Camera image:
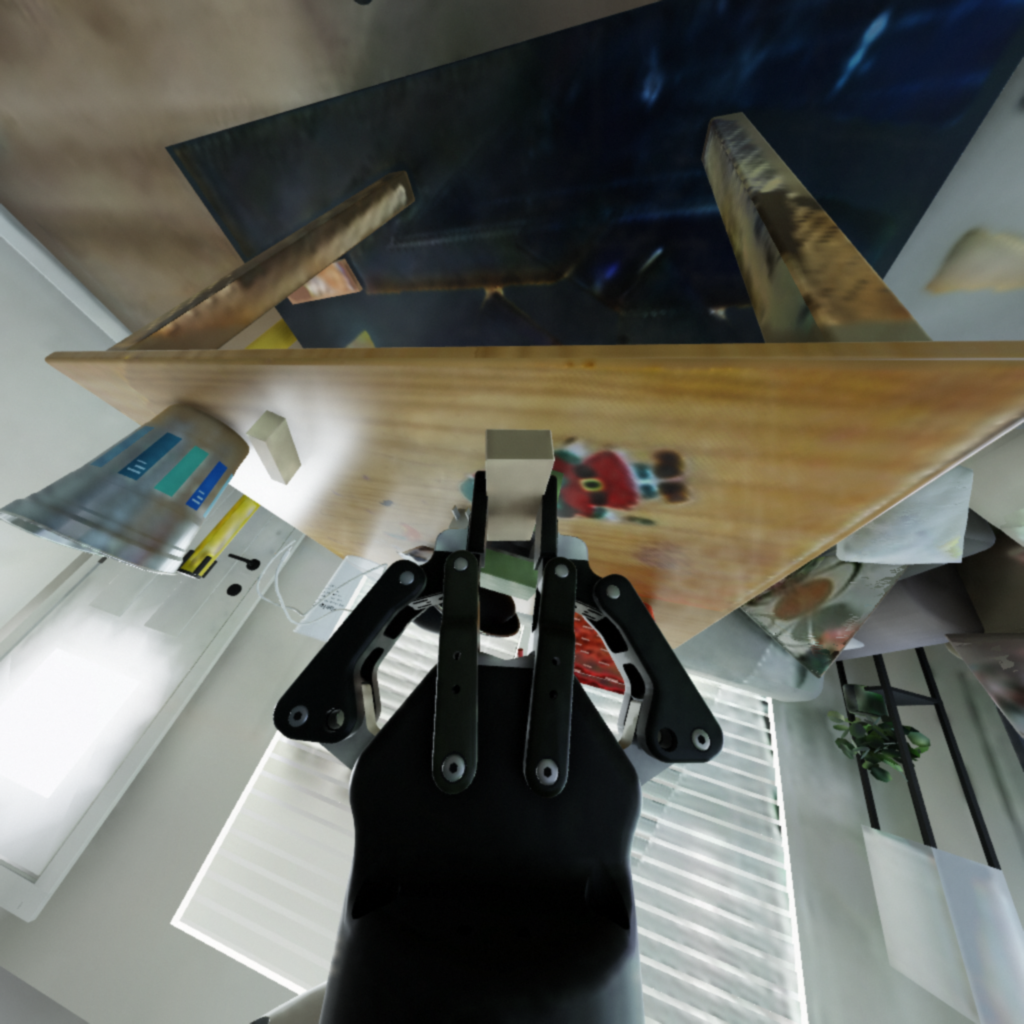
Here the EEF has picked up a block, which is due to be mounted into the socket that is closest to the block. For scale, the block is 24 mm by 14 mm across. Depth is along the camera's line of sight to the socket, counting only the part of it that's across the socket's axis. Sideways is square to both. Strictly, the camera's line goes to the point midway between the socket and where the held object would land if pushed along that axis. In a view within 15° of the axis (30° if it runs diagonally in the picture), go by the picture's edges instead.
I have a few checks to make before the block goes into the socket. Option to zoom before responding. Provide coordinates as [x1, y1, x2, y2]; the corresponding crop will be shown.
[410, 380, 600, 570]
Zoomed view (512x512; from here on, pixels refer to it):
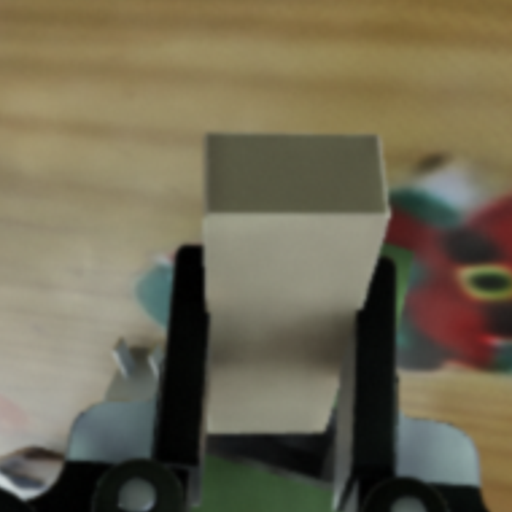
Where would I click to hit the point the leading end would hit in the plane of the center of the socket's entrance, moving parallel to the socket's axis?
[258, 420]
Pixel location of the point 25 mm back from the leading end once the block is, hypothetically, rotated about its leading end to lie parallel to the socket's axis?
[287, 347]
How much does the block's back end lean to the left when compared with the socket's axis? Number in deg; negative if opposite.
+6
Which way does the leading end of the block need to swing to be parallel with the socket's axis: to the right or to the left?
left
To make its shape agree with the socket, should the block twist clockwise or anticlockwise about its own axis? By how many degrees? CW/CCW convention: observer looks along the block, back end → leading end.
17° clockwise
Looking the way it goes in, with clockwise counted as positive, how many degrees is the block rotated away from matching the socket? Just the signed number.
-17
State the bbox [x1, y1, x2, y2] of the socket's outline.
[217, 385, 348, 484]
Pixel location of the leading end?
[265, 402]
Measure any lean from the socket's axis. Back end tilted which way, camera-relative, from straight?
Toward the camera.
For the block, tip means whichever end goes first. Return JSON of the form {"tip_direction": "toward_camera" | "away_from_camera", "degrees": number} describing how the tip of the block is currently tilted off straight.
{"tip_direction": "away_from_camera", "degrees": 2}
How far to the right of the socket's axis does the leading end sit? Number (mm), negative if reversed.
-6
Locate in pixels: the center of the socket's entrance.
[284, 433]
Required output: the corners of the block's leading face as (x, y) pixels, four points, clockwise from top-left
[207, 372], [321, 371], [325, 433], [207, 435]
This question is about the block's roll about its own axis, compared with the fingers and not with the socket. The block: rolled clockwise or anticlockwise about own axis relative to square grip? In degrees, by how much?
5° anticlockwise
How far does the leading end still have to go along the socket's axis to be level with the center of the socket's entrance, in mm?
9 mm
